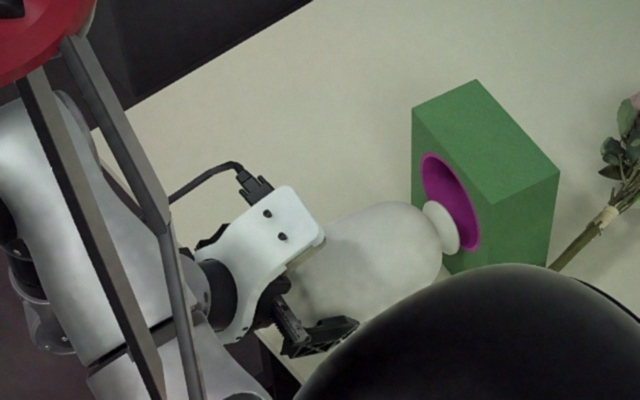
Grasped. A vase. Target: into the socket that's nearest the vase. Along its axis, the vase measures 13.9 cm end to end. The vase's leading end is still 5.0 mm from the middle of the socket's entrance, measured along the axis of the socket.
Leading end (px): x=442, y=227
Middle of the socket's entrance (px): x=449, y=202
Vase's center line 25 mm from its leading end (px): x=416, y=239
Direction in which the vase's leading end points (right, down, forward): [0.85, -0.38, 0.36]
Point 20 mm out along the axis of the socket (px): x=427, y=213
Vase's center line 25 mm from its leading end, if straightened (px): x=415, y=240
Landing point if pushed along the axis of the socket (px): x=447, y=224
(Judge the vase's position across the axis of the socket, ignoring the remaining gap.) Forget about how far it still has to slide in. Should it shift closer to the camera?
Yes
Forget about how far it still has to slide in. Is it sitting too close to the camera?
No
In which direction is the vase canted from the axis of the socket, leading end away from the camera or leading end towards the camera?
Away
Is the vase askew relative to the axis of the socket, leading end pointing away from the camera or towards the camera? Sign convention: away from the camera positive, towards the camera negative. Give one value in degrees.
6.1
